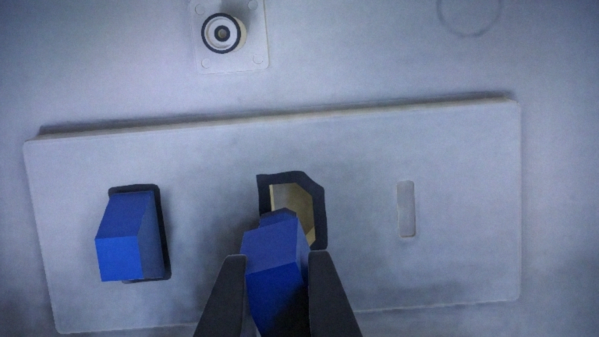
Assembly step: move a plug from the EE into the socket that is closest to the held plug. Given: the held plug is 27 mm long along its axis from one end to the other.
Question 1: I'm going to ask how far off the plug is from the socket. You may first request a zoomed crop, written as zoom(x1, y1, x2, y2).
zoom(200, 110, 400, 310)
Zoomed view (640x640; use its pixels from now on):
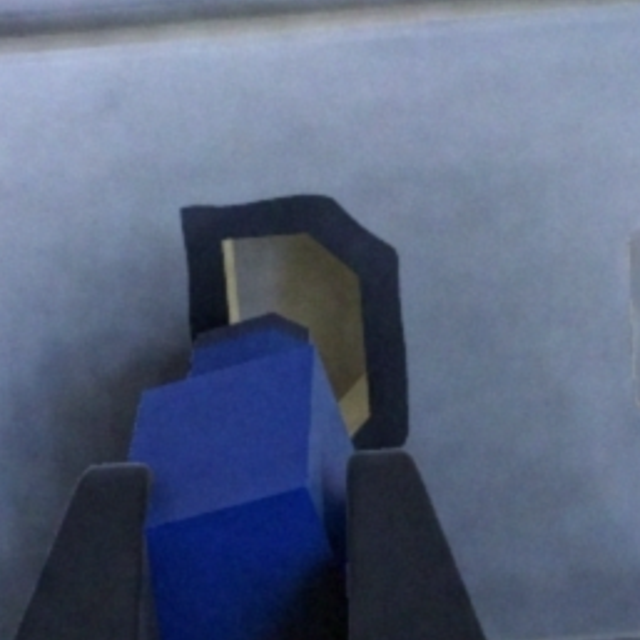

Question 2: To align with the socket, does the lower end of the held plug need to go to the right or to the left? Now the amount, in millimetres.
right, 0.5 mm

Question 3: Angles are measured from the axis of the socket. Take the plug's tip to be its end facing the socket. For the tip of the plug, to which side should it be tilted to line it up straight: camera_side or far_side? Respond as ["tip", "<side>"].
["tip", "far_side"]

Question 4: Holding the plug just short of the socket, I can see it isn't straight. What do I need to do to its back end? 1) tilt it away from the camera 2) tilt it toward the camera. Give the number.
2

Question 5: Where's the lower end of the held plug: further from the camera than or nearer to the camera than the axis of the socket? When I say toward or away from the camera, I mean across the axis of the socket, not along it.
further

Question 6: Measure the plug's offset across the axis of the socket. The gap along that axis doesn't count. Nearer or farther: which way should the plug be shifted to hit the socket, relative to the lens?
Nearer
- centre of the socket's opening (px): [294, 356]
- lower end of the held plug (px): [284, 416]
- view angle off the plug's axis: 32°
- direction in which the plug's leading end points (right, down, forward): [0.02, -0.42, 0.91]
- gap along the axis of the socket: 5.2 mm
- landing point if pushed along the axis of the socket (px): [286, 393]
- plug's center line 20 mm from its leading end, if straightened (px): [279, 524]
